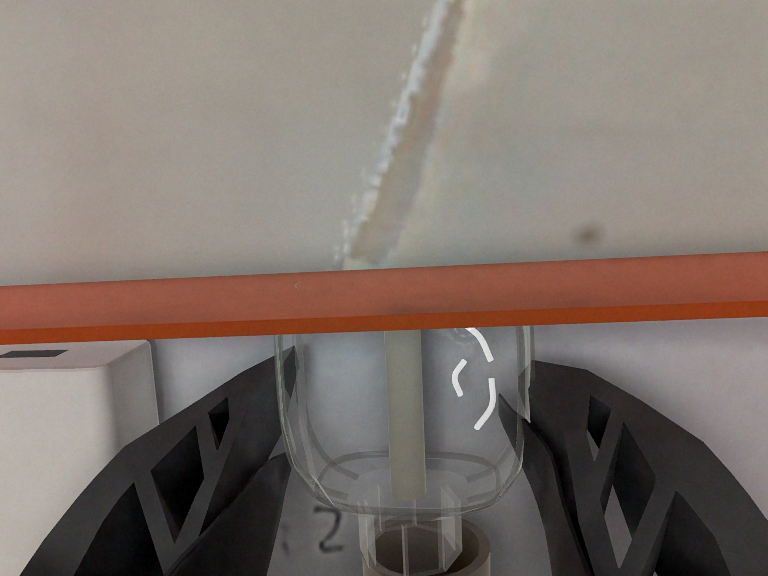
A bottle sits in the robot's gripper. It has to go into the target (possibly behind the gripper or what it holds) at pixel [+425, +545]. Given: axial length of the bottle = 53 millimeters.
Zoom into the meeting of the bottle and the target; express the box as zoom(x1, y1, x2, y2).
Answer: zoom(230, 176, 630, 576)
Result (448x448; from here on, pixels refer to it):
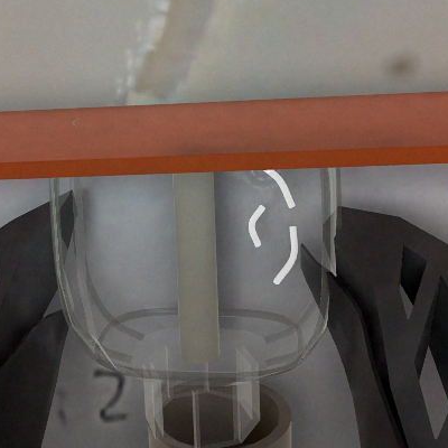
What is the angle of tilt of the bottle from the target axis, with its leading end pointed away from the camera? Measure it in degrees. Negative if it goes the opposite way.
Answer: -1
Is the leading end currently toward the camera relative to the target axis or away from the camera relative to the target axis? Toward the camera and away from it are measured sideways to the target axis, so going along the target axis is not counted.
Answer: Toward
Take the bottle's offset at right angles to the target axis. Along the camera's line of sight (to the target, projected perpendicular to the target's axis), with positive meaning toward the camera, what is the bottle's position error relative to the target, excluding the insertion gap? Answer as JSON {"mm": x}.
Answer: {"mm": 1.6}
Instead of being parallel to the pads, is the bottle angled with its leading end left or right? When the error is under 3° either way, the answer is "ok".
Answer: ok
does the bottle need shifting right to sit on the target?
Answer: yes
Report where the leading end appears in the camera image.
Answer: [202, 418]
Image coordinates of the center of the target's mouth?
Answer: [218, 413]
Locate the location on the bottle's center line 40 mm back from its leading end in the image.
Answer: [193, 194]
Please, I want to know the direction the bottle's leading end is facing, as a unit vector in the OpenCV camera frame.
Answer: [0.04, 0.99, 0.16]
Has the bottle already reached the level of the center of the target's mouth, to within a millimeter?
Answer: Yes
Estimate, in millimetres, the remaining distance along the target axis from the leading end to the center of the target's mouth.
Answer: 0.2 mm
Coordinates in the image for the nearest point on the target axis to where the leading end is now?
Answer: [218, 412]
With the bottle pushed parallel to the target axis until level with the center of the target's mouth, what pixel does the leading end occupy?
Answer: [202, 418]
